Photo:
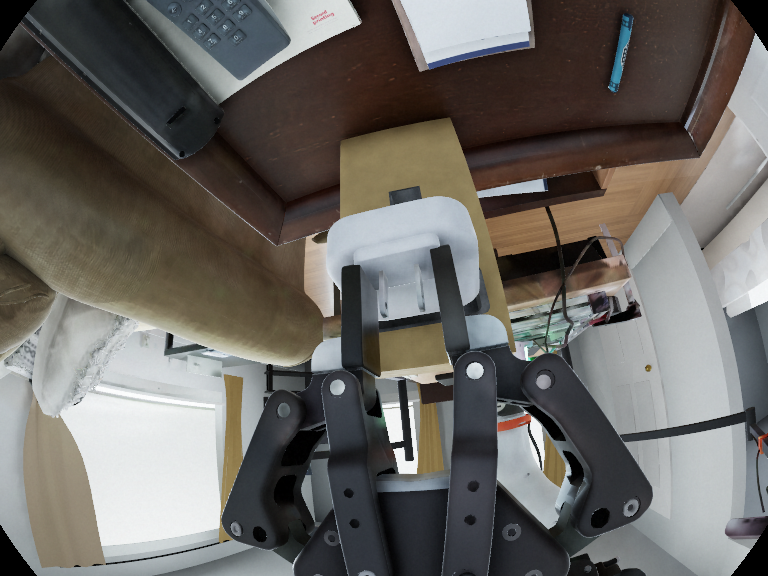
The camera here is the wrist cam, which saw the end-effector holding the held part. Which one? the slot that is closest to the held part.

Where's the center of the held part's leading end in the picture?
(418,297)

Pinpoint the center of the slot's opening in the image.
(420,300)

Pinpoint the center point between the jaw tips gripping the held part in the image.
(401,268)

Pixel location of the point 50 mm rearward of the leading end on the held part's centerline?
(396,240)

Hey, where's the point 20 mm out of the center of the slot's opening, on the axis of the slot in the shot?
(415,286)

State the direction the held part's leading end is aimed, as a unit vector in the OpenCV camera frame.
[0.26, 0.46, 0.85]

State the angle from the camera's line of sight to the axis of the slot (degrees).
21°

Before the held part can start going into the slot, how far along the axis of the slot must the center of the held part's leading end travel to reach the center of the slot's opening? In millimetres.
10.8 mm

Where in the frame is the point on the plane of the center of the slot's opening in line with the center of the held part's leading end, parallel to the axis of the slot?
(421,304)

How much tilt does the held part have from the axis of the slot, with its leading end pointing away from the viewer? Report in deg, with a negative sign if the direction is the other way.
-7

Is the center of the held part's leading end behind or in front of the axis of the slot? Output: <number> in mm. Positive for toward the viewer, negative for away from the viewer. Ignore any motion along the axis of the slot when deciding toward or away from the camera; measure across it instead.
2.6

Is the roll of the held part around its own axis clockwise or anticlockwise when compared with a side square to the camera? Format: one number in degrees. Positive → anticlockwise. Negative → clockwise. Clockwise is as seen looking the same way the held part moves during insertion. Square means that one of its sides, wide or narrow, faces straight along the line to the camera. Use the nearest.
-13
